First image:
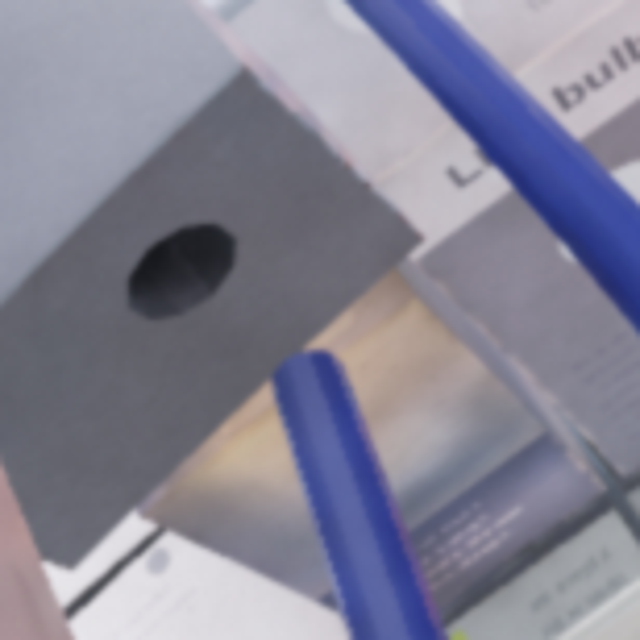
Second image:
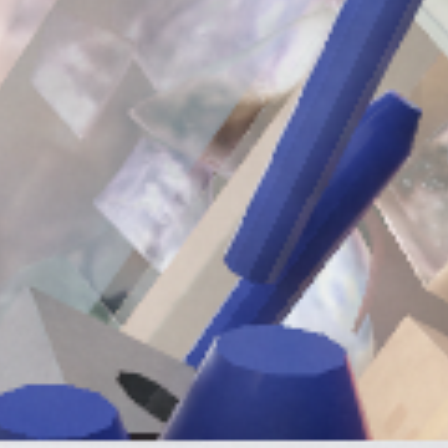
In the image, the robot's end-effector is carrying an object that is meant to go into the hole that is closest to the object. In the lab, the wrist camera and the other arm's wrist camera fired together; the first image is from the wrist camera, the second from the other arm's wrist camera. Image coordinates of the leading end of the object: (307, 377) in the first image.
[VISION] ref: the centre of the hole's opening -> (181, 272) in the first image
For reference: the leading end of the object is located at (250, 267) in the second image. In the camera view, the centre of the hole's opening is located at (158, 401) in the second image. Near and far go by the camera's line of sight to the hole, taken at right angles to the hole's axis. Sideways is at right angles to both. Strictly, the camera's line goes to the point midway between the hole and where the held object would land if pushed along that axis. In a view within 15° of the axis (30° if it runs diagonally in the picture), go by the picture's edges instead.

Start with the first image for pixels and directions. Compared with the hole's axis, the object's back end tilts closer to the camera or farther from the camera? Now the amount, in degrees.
Closer, 13°

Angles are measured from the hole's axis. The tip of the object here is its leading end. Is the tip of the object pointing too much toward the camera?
No

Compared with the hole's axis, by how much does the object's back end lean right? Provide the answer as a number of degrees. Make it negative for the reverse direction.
-13

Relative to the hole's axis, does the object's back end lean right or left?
Left

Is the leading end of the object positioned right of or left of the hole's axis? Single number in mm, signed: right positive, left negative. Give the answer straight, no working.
+3.9

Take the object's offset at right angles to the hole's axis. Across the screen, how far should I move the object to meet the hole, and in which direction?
3.9 mm to the left
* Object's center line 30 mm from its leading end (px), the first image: (379, 586)
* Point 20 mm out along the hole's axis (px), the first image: (267, 386)
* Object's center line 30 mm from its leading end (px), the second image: (347, 70)
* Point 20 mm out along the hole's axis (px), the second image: (241, 283)
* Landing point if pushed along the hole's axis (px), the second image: (160, 393)
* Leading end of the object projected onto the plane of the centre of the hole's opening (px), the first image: (212, 254)
